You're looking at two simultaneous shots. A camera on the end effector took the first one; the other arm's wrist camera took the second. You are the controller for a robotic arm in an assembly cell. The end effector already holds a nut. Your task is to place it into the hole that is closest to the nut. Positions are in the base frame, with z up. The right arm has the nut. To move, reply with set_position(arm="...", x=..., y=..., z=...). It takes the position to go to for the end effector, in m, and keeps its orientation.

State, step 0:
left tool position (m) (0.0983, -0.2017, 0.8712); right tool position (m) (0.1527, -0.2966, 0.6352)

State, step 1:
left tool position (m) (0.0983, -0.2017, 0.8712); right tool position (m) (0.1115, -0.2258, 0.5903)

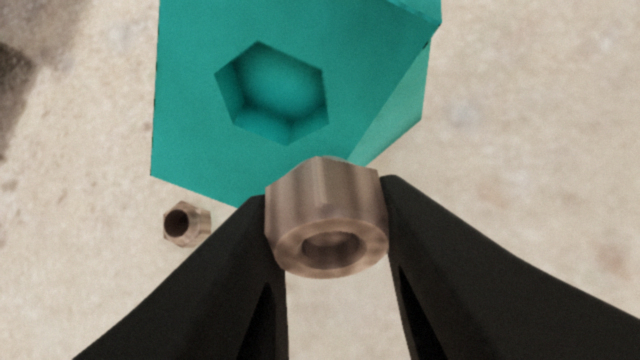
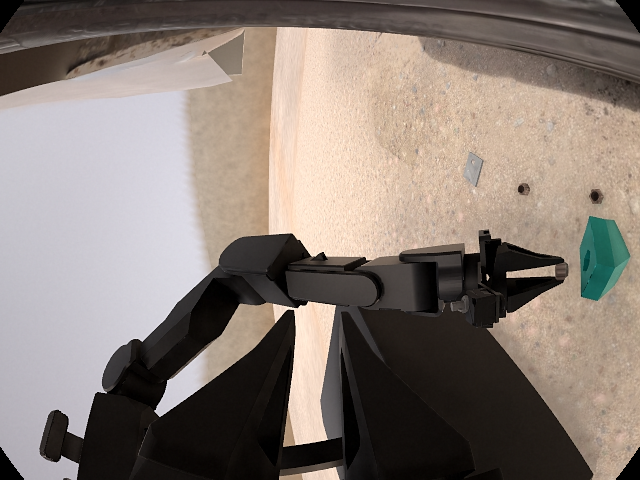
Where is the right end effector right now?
(0.1115, -0.2258, 0.5903)

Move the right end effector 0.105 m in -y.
set_position(arm="right", x=0.1115, y=-0.3308, z=0.5903)

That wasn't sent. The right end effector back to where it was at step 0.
set_position(arm="right", x=0.1527, y=-0.2966, z=0.6352)
